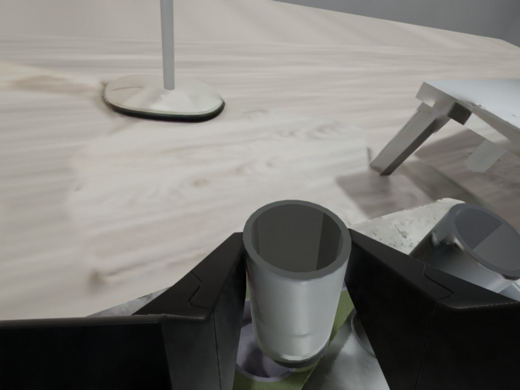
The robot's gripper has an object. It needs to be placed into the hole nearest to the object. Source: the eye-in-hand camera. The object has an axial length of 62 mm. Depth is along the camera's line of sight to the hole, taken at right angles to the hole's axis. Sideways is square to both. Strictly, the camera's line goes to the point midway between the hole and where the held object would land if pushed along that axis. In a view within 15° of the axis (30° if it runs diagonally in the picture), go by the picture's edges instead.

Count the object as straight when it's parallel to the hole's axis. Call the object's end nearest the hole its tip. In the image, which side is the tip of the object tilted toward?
Right
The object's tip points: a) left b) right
b
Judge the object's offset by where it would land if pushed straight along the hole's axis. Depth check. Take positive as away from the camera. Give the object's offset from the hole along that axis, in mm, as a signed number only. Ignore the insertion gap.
+5.4
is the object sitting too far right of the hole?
yes
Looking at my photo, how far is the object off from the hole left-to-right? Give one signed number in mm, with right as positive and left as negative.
+9.8 mm
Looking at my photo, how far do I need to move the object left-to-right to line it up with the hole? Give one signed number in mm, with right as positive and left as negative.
-9.8 mm
